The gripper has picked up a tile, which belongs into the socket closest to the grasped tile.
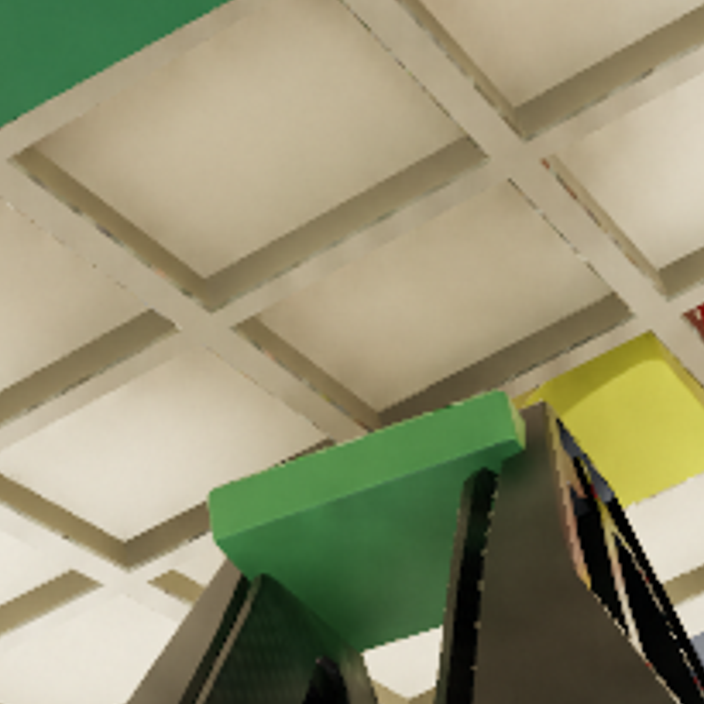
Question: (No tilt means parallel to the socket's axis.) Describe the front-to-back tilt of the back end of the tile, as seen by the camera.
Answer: Leaning toward the camera
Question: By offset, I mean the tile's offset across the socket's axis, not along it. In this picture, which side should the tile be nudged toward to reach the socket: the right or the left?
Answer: It should be nudged toward the right.
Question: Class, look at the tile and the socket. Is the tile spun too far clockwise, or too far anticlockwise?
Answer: clockwise
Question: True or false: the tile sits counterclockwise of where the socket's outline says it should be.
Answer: False.
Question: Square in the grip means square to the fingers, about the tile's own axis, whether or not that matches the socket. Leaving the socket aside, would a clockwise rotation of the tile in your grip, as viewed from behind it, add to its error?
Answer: Yes
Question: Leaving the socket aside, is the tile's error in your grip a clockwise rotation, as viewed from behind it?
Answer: Yes
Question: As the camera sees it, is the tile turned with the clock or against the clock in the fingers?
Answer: with
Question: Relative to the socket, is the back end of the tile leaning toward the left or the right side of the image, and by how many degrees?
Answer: Toward the left side, 3 degrees
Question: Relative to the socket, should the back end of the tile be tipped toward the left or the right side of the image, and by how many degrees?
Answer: Toward the right side, 3 degrees
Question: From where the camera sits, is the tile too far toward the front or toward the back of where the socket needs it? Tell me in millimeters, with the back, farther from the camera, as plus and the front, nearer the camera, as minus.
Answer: +1.5 mm
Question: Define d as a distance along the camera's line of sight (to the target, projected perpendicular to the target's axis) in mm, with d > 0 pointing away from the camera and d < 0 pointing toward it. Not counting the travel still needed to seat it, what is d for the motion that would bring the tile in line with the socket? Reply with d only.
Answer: -1.5
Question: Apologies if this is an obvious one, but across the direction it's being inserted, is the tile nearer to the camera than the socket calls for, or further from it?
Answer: further
